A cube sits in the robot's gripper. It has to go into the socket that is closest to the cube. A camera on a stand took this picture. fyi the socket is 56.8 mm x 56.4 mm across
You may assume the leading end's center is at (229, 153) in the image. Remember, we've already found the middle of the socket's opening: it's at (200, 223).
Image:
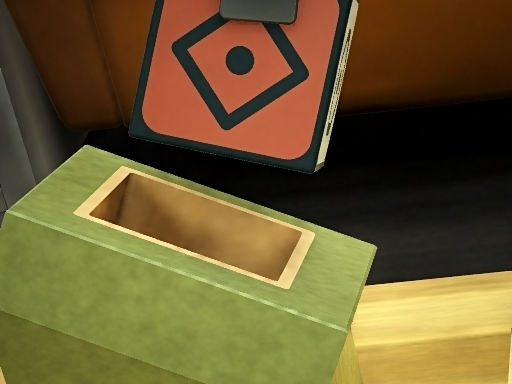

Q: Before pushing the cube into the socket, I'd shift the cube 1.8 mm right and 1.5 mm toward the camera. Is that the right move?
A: No. That move goes the wrong way. Tilt the cube's back end 7 degrees right and 12 degrees toward the camera, pivoting on its leading end. Move the cube 1.8 mm left and 1.5 mm toward the camera. Then push it straight in.
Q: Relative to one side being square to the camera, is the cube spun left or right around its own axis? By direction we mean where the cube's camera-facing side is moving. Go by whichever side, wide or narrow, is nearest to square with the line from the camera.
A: Left
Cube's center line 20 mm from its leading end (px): (243, 85)
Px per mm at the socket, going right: 3.4
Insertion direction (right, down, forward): [-0.30, 0.92, 0.26]
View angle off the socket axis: 74 degrees
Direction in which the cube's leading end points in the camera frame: [-0.20, 0.98, 0.06]
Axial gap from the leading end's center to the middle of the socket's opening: 22.7 mm
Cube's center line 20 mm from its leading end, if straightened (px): (250, 89)
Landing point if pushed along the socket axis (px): (206, 224)
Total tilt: 13 degrees
